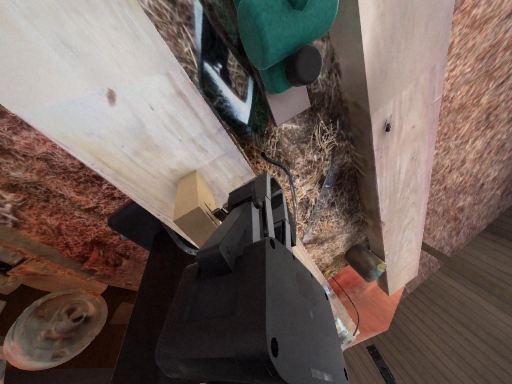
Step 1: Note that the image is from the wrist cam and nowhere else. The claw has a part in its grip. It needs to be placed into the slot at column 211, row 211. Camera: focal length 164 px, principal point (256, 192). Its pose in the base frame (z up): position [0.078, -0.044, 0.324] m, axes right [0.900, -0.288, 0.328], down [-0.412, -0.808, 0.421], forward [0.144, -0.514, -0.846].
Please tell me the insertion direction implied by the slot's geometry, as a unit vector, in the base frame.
[-0.99, -0.11, 0.00]

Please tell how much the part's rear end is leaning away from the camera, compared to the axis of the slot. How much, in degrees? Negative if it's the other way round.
-21.4

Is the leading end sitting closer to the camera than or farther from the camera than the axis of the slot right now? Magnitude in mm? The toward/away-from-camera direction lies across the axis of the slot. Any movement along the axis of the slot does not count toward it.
Can't tell exactly from this view: probably between 21.0 mm closer and 3.0 mm farther. A closer look or another angle would help.

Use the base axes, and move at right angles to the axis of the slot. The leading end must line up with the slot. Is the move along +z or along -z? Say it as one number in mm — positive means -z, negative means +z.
6.8

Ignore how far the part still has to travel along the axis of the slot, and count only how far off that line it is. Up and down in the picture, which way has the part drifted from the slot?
Down

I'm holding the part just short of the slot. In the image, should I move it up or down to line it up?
up

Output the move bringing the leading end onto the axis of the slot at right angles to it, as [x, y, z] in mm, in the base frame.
[-1.1, 9.4, -6.8]

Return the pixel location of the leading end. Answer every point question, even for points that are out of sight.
(219, 219)

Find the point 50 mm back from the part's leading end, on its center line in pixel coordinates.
(254, 198)

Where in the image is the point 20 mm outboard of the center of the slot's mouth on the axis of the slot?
(226, 203)

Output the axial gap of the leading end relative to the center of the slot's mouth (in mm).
3.5 mm

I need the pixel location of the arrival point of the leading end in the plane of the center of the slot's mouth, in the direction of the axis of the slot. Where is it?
(216, 220)
